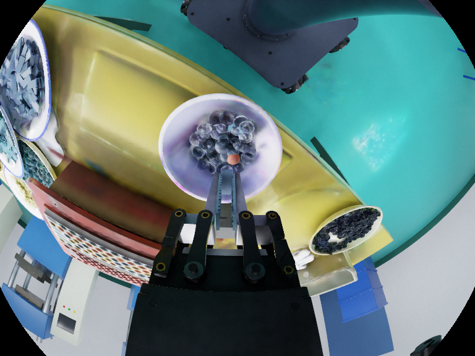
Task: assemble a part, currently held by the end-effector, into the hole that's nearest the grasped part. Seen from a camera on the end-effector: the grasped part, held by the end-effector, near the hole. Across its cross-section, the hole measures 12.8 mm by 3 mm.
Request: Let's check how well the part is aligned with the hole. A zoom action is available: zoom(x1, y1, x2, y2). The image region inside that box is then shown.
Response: zoom(190, 150, 290, 250)
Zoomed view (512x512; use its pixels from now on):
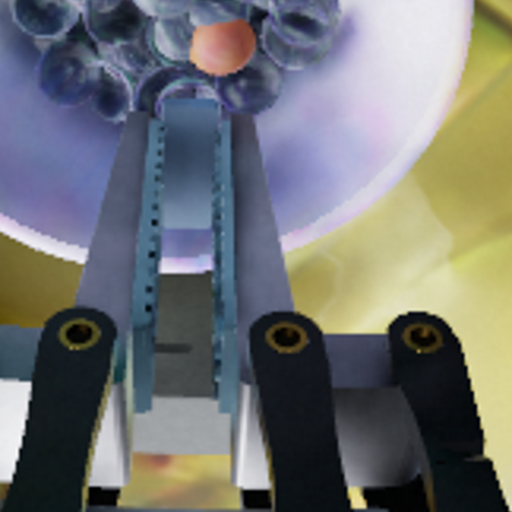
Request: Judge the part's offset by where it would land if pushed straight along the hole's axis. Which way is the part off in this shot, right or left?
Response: It's off to the right.
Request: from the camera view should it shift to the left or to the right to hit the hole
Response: to the left
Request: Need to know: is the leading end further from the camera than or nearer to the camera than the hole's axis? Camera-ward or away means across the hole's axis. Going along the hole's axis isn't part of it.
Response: further
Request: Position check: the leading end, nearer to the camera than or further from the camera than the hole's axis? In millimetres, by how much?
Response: further, 4 mm
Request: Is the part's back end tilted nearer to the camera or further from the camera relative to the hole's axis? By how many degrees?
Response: further, 1°
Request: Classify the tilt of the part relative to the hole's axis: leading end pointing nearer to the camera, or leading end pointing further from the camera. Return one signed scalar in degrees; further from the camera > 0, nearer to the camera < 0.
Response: -1
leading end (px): [187, 226]
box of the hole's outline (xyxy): [141, 343, 191, 354]
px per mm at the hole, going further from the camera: 3.1
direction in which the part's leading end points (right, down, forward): [-0.06, 0.78, 0.62]
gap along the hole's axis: 40 mm
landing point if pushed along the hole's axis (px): [176, 336]
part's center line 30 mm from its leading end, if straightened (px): [198, 122]
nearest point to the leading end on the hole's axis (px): [176, 238]
